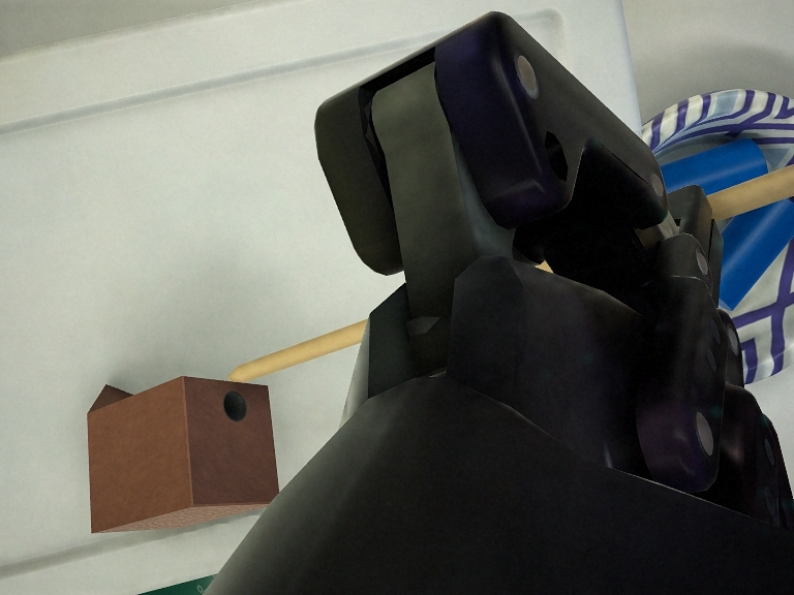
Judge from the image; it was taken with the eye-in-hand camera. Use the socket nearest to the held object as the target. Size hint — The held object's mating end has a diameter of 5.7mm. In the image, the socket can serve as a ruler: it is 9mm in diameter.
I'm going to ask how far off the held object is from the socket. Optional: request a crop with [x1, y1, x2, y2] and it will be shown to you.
[150, 310, 270, 430]
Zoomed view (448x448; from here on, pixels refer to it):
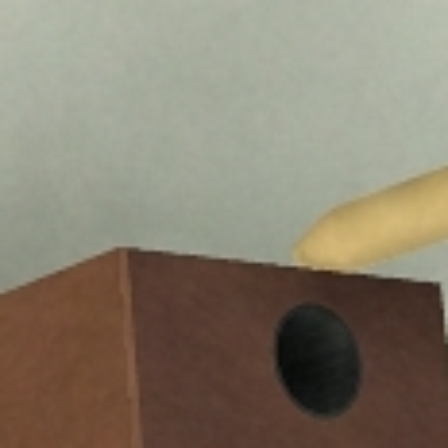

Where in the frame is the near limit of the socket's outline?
x=280, y=375

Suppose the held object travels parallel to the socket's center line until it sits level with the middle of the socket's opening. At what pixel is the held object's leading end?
x=253, y=272

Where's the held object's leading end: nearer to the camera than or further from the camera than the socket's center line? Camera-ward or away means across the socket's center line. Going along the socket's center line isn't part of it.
Nearer

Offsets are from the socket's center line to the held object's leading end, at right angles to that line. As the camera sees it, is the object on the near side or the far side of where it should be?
the near side

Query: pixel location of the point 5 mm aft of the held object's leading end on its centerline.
x=344, y=239

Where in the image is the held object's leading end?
x=300, y=254

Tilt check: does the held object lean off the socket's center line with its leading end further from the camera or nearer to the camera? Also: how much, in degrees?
3° nearer

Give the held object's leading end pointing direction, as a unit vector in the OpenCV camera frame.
[-0.82, 0.30, 0.50]

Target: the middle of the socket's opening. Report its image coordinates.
x=317, y=361

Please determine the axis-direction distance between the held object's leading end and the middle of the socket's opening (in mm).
5.8
